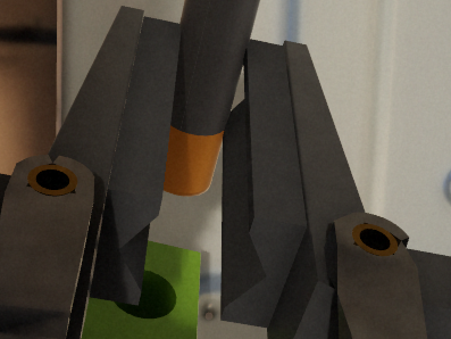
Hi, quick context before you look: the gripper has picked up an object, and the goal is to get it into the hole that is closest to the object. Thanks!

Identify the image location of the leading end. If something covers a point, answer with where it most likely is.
[178, 183]
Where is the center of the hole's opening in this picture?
[143, 293]
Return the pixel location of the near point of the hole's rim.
[135, 316]
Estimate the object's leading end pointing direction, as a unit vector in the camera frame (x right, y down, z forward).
[-0.21, 0.79, 0.57]
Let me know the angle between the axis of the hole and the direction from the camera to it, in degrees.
47°
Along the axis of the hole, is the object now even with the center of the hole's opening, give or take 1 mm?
No
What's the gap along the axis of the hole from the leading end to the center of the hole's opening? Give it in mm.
33 mm
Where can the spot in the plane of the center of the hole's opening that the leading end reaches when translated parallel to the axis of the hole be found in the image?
[145, 287]
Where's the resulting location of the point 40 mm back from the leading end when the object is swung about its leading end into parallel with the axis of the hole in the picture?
[230, 19]
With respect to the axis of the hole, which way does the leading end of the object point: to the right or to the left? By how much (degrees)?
Right, 3°
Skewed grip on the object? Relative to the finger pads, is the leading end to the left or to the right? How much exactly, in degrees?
0°
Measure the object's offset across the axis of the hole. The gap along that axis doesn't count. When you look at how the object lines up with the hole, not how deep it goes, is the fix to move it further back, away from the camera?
No
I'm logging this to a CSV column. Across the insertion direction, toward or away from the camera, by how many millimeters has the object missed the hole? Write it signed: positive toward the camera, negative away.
-2
